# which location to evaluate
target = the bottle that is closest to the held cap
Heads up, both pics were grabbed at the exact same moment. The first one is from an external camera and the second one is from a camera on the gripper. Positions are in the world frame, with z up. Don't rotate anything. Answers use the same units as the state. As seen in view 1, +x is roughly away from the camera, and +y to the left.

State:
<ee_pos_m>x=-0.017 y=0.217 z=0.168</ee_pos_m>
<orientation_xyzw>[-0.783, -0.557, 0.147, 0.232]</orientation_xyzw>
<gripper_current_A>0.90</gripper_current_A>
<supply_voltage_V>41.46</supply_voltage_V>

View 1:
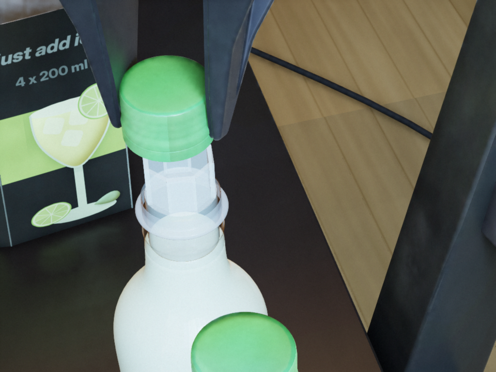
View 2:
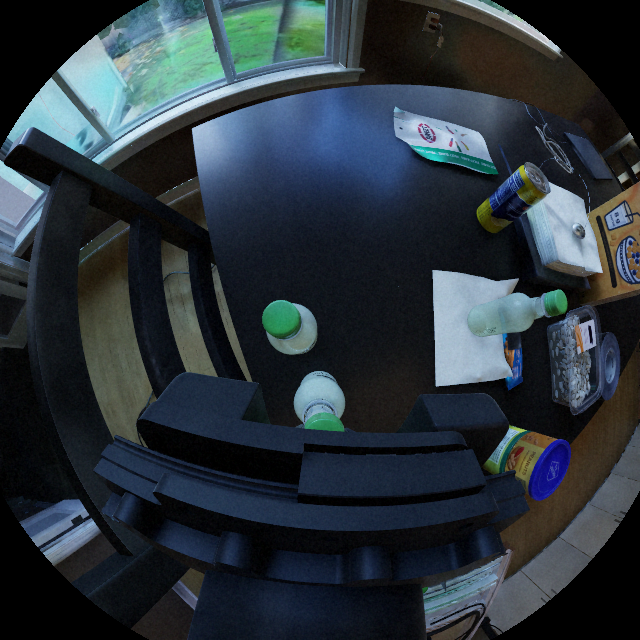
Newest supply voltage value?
41.46 V

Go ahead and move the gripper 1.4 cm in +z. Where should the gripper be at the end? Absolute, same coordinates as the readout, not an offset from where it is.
x=-0.017 y=0.217 z=0.182

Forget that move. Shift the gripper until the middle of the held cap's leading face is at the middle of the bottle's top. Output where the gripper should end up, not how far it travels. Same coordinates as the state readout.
x=-0.021 y=0.216 z=0.161
